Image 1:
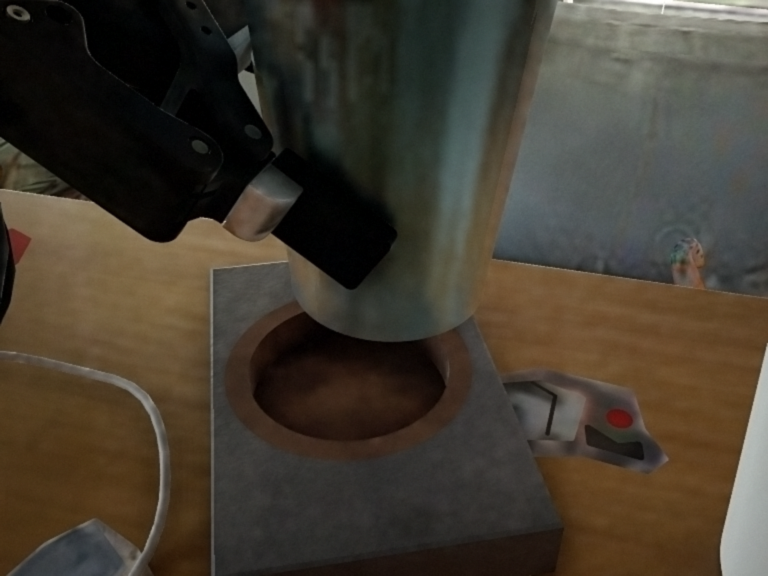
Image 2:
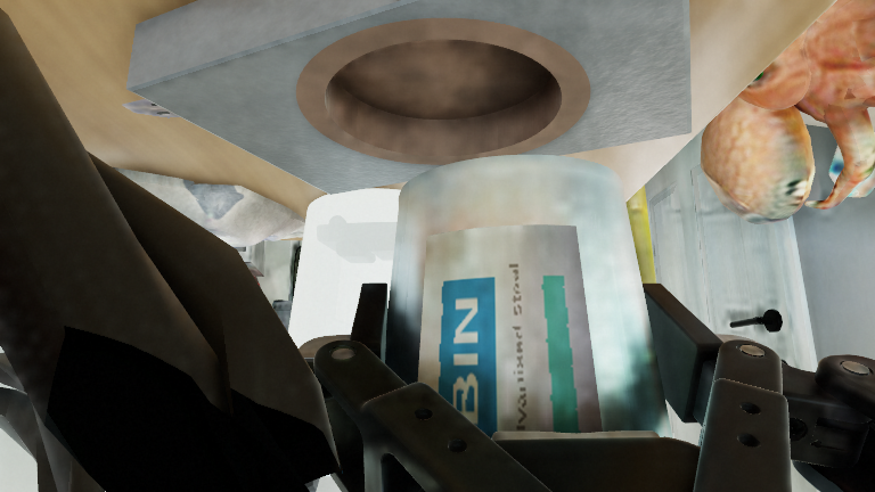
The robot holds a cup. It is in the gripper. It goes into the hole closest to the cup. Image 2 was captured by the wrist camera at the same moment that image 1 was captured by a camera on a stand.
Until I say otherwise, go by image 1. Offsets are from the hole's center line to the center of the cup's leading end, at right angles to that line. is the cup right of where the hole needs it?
yes

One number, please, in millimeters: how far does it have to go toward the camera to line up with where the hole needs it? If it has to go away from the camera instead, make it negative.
+16.1 mm

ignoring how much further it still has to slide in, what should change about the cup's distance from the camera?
make it closer

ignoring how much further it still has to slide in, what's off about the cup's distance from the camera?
it's too far

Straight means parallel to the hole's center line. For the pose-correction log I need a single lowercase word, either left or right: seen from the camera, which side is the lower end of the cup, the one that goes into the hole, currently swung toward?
left

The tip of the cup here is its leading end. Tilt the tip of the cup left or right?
Right

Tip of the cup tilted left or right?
Left
